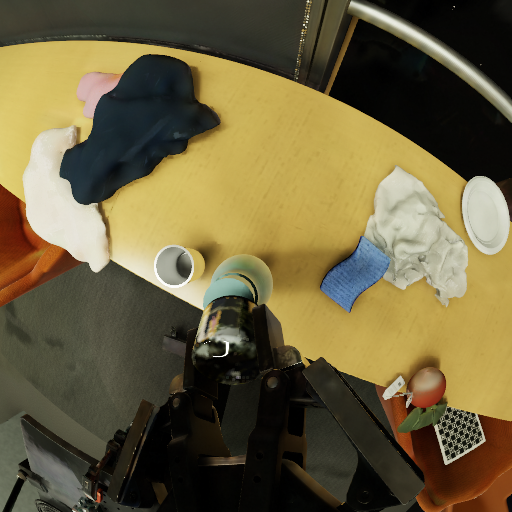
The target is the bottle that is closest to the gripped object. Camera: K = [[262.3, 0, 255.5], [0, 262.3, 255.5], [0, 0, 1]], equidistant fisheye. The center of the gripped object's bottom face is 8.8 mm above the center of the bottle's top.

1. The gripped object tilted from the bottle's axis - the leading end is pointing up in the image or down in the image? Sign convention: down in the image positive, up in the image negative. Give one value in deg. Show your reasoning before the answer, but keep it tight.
Leading end at (234, 320)
30 mm back along its center line: (230, 359)
If it were straight, that would be at (227, 334)
The difference has a component of 27.6 px down in the image
At about 1.93 px/mm, that's 27.6 / 1.93 = 14.3 mm
Its back end leans asin(14.3 / 30) = 28° that way, so its leading end points up in the image
Final answer: -28
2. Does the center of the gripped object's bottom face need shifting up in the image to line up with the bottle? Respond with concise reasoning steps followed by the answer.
Leading end at (234, 320), bottle at (228, 304)
Gap along the axis ≈ 8.8 mm
Pushed straight on, it lands at (235, 316)
Its miss has a component of 12.6 px down in the image
Scale that way ≈ 1.59 px/mm
Offset = 12.6 / 1.59 = 7.9 mm
Final answer: Yes
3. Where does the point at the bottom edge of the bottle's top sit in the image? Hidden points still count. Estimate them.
(228, 329)
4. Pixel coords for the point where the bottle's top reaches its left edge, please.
(202, 303)
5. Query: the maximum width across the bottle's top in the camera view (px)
52
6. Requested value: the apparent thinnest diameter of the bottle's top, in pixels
50
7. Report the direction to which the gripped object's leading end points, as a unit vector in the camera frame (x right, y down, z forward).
[0.00, -0.46, 0.89]
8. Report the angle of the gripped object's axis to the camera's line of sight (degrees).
42
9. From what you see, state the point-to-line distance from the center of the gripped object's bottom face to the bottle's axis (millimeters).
9.0
